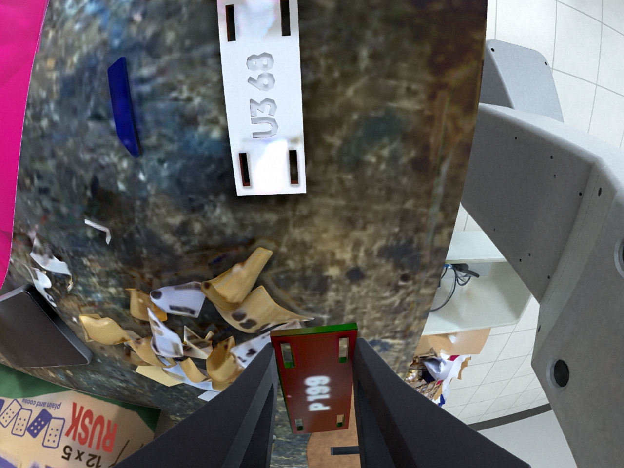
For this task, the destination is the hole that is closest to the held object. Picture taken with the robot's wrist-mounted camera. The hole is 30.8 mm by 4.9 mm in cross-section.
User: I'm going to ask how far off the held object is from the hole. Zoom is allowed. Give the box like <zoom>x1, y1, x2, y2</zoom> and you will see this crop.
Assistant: <zoom>230, 240, 450, 460</zoom>
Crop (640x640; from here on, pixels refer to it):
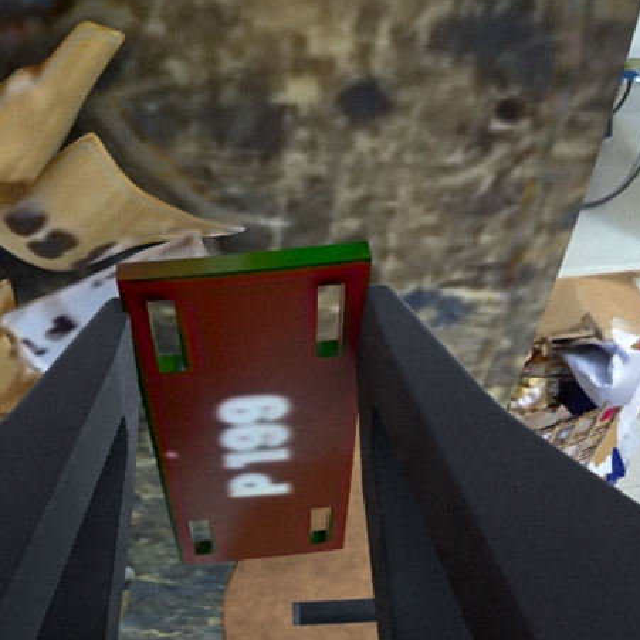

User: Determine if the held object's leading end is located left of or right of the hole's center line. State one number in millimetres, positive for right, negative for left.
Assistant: -22.0

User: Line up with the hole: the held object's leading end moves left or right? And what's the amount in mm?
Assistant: right, 22.0 mm

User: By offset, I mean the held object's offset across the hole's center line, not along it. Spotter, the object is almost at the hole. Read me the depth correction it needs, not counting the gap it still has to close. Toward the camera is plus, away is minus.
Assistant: +2.7 mm

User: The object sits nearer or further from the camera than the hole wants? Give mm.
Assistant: Further, 2.7 mm.

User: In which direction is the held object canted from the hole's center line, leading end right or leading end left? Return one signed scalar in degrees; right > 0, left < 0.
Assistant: -1

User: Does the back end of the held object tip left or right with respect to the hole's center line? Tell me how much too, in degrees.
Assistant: right, 1°

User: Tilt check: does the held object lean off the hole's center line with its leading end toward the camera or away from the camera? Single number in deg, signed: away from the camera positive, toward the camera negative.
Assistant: 0

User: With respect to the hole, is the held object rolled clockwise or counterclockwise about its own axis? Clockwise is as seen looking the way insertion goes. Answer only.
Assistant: counterclockwise
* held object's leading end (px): x=261, y=551
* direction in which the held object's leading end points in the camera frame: [0.04, 0.86, 0.51]
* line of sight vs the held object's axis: 24°
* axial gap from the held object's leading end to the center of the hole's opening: 23.1 mm
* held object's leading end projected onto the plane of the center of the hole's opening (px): x=266, y=596
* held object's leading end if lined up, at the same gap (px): x=387, y=566
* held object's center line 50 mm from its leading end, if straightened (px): x=246, y=407
